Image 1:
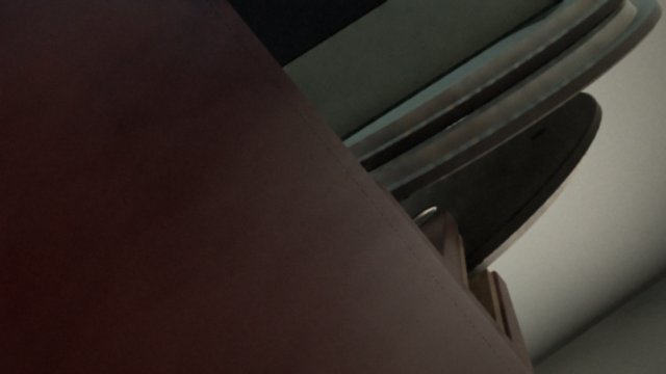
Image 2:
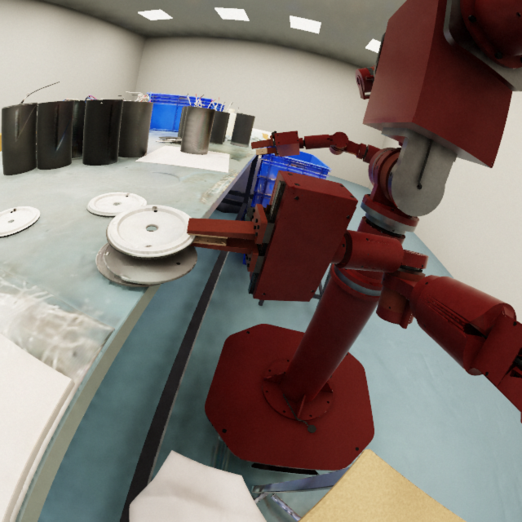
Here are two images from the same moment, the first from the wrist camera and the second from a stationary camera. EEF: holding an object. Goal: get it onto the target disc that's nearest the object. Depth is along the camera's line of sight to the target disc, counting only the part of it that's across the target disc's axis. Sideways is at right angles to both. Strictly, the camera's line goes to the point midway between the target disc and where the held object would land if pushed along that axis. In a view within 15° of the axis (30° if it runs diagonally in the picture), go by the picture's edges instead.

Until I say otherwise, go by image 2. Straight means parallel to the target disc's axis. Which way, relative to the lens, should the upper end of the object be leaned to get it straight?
Away from the lens
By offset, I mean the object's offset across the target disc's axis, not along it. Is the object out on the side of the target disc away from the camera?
Yes
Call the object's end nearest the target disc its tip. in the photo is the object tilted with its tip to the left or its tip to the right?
right
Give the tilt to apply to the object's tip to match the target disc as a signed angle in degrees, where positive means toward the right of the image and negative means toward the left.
-2°
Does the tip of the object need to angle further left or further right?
Further left
